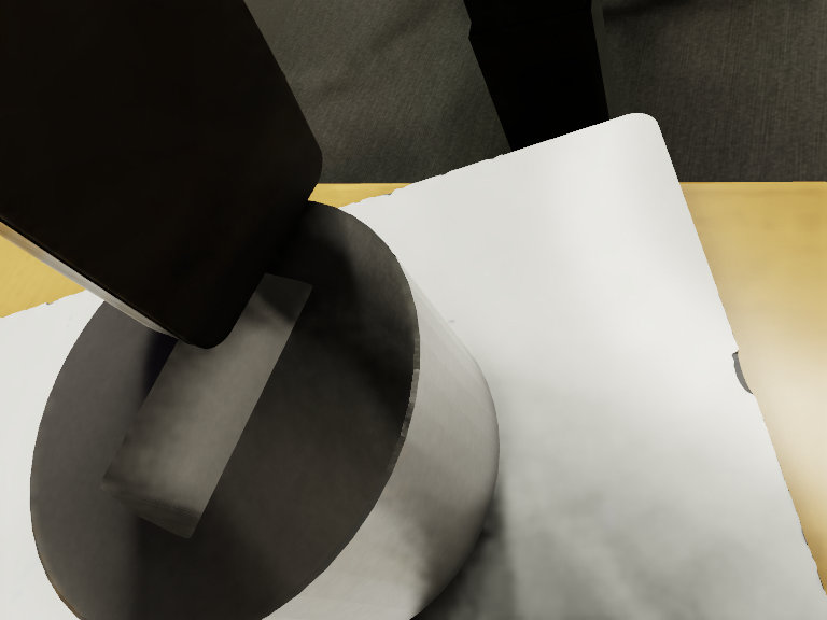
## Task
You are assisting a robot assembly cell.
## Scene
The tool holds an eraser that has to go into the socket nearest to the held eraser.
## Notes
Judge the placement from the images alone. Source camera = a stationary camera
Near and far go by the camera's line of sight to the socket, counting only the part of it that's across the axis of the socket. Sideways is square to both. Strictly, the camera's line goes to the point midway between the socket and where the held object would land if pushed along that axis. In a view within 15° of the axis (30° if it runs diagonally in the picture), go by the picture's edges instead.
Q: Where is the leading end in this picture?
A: [231, 240]
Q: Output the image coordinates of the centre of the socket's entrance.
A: [205, 386]
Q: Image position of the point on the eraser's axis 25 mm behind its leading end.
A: [169, 174]
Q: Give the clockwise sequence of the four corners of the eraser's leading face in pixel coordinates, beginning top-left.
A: [238, 147], [326, 172], [224, 349], [133, 309]
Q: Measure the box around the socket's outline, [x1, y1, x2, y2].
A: [94, 263, 314, 543]
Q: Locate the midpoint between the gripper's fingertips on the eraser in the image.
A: [28, 10]
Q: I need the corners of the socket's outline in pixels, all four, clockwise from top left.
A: [219, 263], [314, 283], [188, 543], [94, 491]
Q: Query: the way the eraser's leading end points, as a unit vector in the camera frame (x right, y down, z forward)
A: [0.21, 0.40, 0.89]
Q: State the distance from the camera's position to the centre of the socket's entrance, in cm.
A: 13.5 cm
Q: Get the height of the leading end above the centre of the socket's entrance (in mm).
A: 3
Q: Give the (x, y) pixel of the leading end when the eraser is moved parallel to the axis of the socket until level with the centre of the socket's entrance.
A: [240, 247]
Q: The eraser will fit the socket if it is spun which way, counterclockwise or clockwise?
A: counterclockwise
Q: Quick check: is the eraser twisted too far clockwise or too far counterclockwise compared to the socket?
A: clockwise
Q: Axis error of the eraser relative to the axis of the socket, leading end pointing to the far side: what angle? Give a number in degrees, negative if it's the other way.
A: 11
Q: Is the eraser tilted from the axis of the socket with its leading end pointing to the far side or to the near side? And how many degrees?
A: 11° to the far side
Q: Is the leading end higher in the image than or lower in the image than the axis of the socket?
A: higher
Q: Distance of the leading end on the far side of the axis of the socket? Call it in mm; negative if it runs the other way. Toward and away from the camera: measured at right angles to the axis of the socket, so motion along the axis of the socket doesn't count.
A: 18
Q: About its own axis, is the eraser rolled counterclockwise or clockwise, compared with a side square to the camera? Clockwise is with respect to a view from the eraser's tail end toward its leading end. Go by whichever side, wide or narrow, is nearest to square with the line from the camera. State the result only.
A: counterclockwise
